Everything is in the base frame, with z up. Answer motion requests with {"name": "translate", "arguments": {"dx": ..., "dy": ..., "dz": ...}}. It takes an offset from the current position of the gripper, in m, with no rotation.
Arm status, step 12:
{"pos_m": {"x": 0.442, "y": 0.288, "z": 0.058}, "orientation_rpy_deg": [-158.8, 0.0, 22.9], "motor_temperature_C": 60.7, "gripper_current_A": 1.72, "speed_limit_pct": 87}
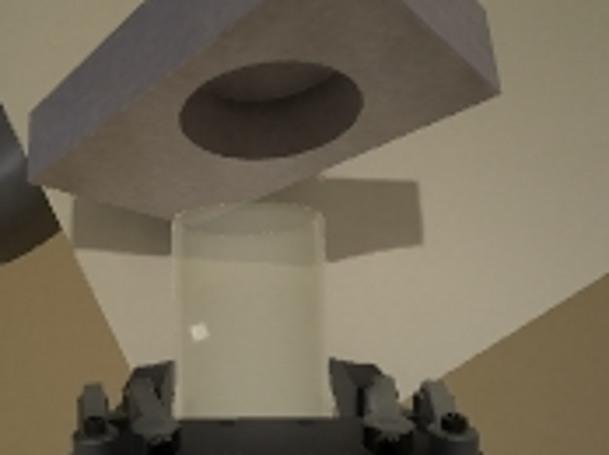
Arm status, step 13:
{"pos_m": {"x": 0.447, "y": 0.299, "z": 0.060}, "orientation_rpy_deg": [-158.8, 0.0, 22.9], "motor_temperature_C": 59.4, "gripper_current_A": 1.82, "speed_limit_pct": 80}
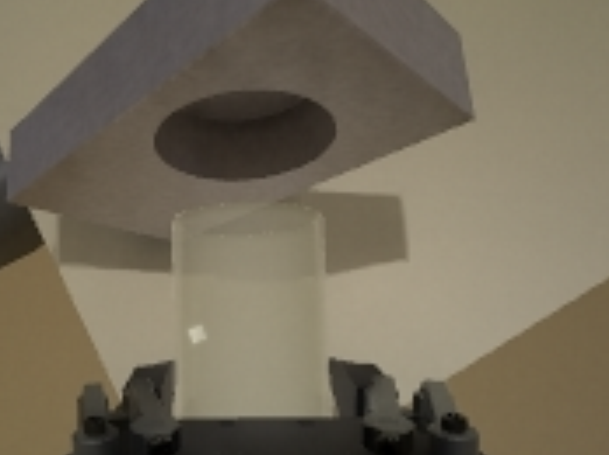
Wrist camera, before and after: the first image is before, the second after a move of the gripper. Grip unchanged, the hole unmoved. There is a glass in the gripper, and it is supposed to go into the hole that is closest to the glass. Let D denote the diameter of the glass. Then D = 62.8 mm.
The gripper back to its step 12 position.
{"name": "translate", "arguments": {"dx": -0.005, "dy": -0.011, "dz": -0.002}}
